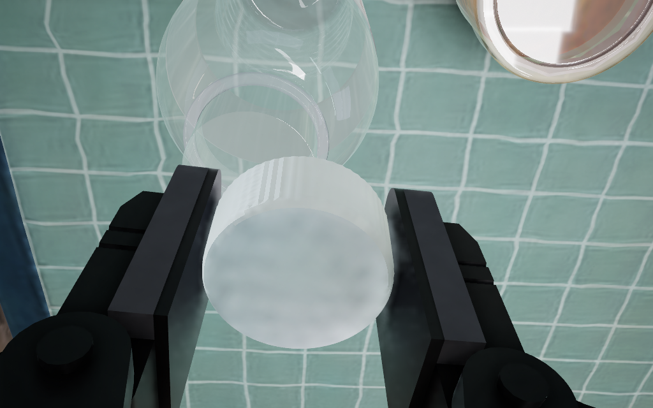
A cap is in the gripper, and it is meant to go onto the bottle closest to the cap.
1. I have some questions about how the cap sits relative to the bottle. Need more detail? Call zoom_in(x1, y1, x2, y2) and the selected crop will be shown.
zoom_in(120, 28, 500, 408)
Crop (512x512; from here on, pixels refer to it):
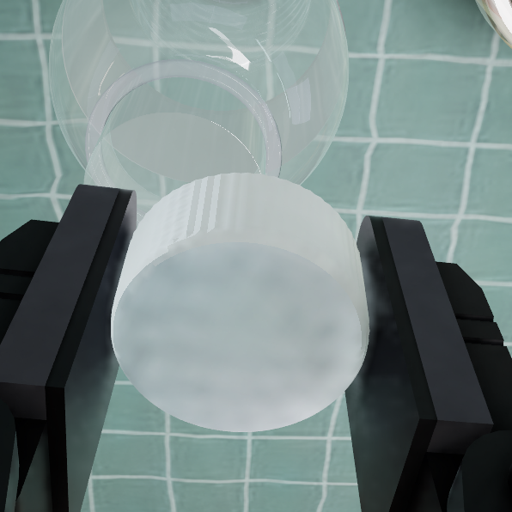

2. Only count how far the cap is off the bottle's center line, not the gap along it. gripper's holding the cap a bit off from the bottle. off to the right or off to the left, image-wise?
to the right

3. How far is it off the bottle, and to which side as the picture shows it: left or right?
10.7 mm to the right

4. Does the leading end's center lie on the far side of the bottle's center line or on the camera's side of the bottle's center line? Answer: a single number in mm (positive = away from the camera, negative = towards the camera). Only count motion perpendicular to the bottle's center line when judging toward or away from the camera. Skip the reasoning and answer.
2.1

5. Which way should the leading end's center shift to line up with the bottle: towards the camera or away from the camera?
Towards

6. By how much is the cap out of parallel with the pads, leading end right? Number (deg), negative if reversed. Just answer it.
1
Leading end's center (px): (244, 275)
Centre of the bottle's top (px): (175, 197)
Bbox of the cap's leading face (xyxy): [126, 170, 360, 364]
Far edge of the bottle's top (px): (167, 271)
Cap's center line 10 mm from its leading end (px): (241, 324)
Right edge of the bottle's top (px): (265, 209)
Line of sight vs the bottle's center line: 30°
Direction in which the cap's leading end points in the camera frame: [0.00, -0.53, 0.85]
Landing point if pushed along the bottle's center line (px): (246, 219)
